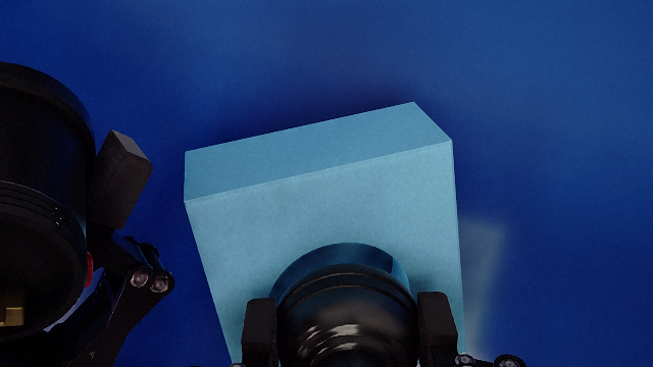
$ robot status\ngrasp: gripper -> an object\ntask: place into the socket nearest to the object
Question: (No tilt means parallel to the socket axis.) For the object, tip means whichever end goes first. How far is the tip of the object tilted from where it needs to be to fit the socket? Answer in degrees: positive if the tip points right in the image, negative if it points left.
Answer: +10°
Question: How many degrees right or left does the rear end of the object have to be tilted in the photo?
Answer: 10° right.
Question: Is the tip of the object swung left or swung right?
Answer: It's swung right.
